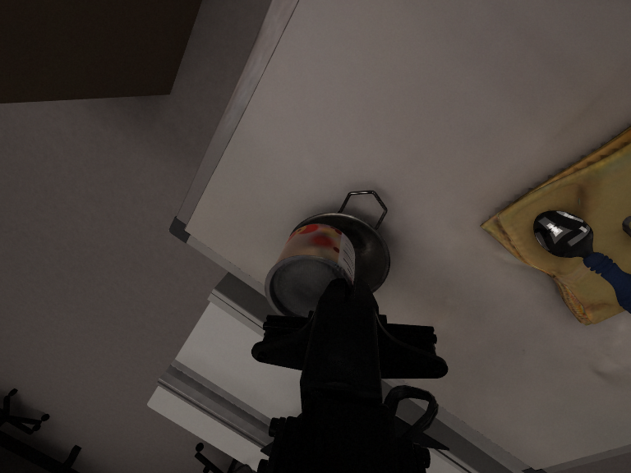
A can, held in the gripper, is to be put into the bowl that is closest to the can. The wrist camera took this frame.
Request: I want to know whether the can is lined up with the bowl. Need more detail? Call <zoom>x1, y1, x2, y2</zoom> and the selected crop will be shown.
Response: <zoom>200, 130, 420, 350</zoom>
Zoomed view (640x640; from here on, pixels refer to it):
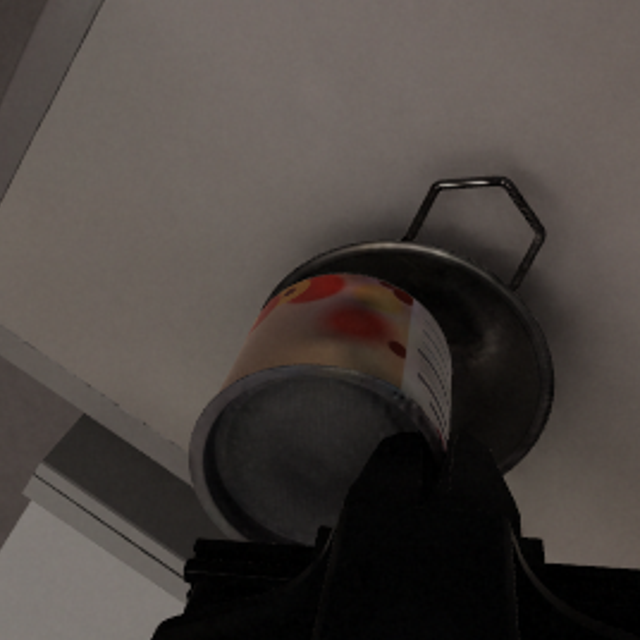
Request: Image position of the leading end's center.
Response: x=348, y=365
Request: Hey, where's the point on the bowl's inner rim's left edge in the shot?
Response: x=262, y=340
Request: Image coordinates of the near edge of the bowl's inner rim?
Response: x=436, y=261
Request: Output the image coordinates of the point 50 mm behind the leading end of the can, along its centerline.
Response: x=322, y=465
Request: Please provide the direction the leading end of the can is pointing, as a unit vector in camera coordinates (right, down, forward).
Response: [0.15, -0.46, 0.88]
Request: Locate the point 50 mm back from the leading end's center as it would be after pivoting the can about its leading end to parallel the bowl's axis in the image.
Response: x=311, y=466
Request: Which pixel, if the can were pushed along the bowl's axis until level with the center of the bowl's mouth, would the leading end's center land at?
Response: x=354, y=349
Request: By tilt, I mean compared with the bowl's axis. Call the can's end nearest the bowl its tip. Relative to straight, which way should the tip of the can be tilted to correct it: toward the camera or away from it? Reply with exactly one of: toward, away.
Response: toward
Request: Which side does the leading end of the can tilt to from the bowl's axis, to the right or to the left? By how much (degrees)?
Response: Left, 3°
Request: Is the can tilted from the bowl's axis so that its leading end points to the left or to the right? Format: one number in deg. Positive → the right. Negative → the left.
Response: -3
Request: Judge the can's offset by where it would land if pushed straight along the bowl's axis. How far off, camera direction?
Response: 8 mm too close to the camera.
